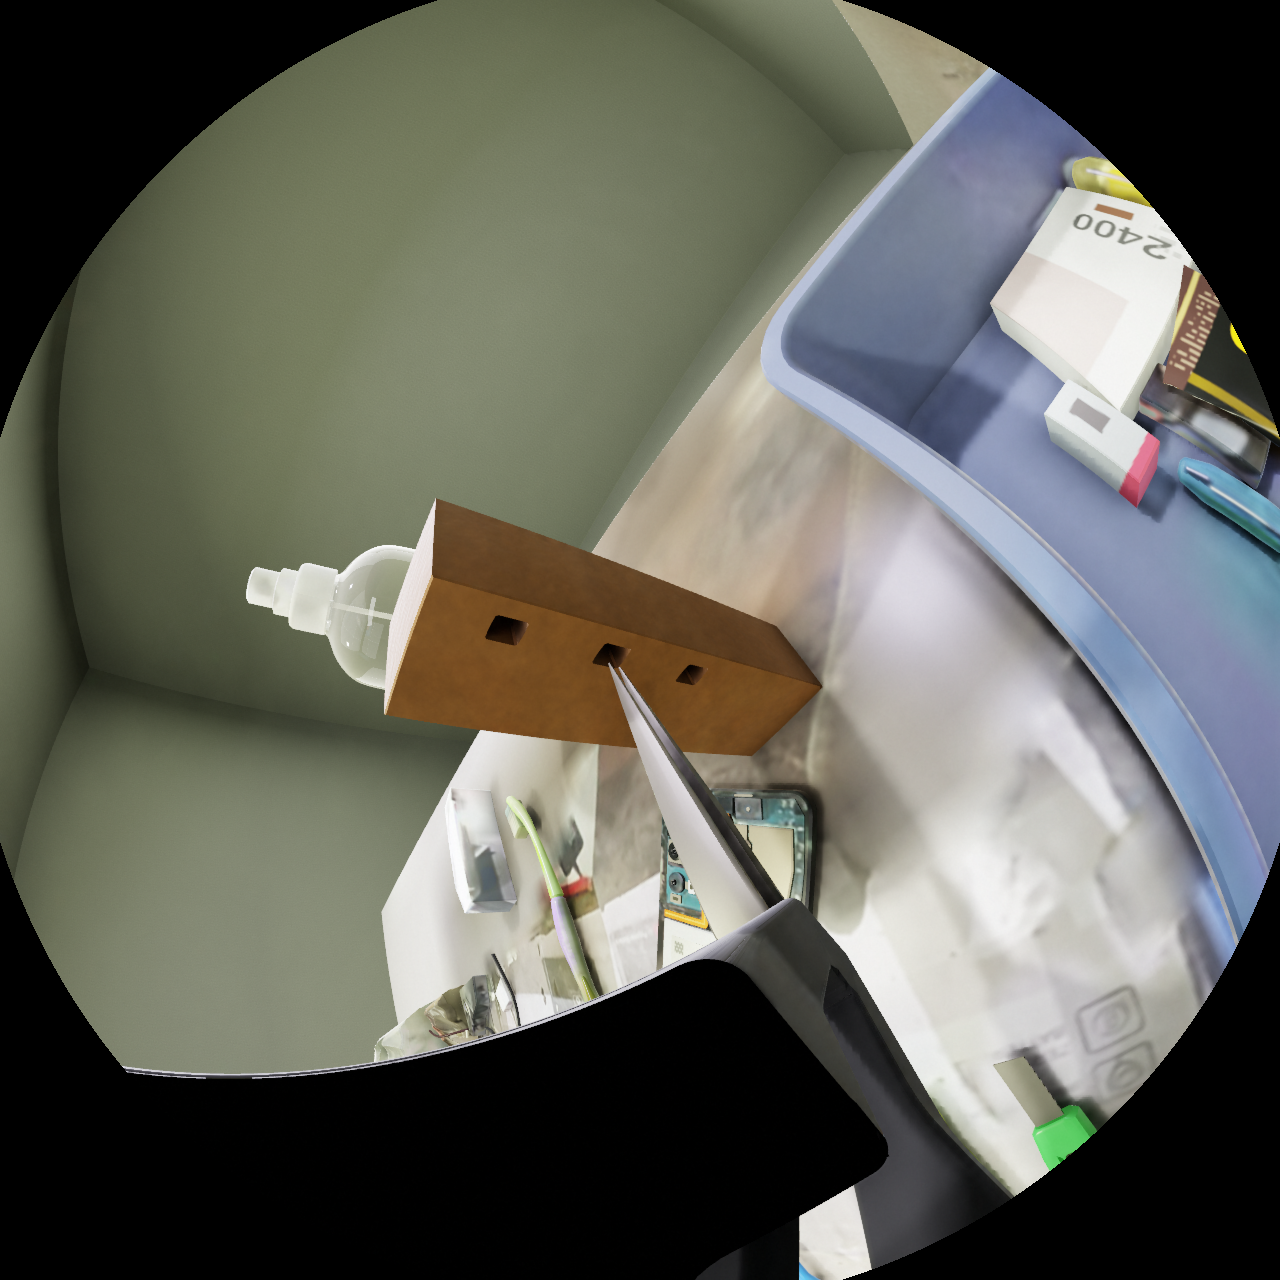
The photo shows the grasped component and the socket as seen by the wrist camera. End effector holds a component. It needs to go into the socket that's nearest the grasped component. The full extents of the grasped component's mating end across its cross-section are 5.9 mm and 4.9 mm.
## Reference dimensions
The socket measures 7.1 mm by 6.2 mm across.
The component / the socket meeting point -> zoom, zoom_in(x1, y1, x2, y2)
zoom_in(500, 620, 730, 850)
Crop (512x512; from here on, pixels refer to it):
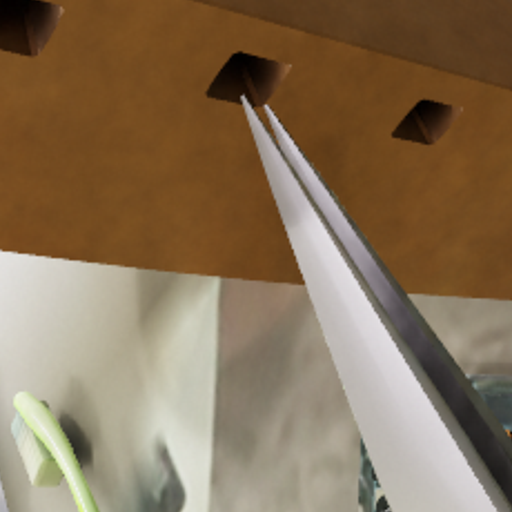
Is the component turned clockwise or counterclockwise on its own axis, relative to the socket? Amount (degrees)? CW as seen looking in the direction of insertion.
clockwise, 9.7 degrees
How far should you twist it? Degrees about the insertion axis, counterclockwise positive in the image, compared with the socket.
+9.7
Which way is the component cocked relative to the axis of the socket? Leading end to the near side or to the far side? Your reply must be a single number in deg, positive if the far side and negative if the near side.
1.3
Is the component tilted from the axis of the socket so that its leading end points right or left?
left
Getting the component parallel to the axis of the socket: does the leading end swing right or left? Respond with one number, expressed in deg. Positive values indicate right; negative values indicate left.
3.2
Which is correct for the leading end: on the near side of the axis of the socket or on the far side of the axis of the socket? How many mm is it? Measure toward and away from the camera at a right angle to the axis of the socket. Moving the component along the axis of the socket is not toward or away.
near side, 2.7 mm
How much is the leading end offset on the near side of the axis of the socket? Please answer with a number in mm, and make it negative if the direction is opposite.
2.7
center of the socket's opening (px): (248, 80)
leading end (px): (255, 101)
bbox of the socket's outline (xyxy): [202, 50, 294, 109]
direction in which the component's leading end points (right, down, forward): [-0.38, -0.63, 0.68]
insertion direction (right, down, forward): [-0.33, -0.66, 0.67]
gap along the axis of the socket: 5.0 mm
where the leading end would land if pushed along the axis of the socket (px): (239, 64)
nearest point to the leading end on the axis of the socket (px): (264, 117)
